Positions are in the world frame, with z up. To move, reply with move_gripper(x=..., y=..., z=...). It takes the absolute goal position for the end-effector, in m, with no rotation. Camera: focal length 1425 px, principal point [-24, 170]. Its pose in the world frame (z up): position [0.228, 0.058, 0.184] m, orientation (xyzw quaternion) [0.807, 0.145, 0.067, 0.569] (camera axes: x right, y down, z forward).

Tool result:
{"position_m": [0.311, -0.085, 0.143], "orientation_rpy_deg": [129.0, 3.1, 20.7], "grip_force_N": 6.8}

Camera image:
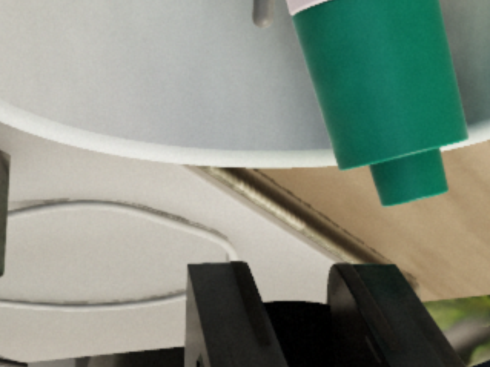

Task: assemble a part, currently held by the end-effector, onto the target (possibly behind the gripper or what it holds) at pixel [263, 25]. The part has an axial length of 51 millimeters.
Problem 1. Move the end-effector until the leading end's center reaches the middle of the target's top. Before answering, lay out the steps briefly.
Now at [0.311, -0.085, 0.143]
Move by [-0.004, 0.003, -0.035]
x: 0.311 - 0.004 = 0.307
y: -0.085 + 0.003 = -0.082
z: 0.143 - 0.035 = 0.108
Final answer: move_gripper(x=0.307, y=-0.082, z=0.108)
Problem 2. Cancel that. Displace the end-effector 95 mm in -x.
move_gripper(x=0.216, y=-0.085, z=0.143)
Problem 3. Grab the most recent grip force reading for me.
6.8 N
